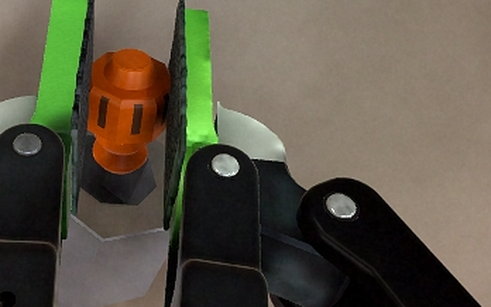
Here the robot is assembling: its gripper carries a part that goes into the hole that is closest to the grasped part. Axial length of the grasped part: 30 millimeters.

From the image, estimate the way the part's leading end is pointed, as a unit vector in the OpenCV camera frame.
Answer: [-0.10, 0.80, 0.59]

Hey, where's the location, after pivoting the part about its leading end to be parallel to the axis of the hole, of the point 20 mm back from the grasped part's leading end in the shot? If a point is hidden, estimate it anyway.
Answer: [146, 99]

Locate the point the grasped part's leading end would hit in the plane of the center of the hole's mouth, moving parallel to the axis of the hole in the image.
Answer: [110, 178]

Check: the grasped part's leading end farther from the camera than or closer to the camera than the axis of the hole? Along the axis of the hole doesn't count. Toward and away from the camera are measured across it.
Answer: Closer

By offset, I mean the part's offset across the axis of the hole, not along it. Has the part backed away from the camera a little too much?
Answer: No

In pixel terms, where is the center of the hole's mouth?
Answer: [111, 169]

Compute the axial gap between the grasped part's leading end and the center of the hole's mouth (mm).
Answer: 6.6

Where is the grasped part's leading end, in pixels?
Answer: [119, 160]

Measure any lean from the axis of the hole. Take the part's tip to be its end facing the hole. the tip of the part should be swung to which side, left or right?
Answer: left

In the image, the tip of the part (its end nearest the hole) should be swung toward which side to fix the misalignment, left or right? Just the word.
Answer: left

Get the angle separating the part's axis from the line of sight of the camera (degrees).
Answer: 47
